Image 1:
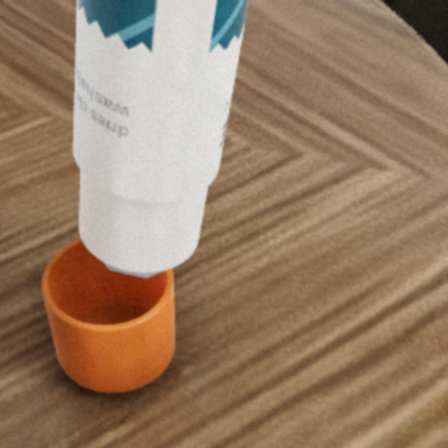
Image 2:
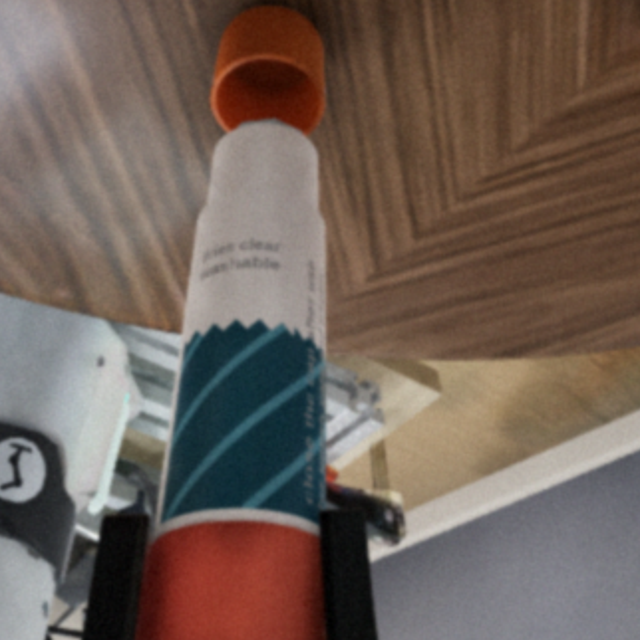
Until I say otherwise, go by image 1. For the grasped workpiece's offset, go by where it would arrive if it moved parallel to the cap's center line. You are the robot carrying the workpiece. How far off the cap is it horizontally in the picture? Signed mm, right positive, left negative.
+7 mm
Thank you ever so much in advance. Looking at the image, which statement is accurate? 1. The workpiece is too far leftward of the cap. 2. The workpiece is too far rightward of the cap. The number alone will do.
2
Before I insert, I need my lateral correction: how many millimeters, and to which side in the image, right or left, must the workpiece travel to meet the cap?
7 mm, left
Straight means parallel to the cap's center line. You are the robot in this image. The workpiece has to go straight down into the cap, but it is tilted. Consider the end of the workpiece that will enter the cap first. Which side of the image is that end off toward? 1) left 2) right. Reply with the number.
1
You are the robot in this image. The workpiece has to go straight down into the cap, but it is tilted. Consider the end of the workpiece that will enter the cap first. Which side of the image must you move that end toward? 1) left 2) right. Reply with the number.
2
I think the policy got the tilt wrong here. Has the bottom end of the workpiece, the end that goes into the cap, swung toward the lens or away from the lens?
toward
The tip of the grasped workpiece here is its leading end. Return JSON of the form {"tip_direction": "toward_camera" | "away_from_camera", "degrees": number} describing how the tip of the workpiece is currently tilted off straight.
{"tip_direction": "toward_camera", "degrees": 2}
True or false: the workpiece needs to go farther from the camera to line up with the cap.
False
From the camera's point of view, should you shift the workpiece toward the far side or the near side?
The near side
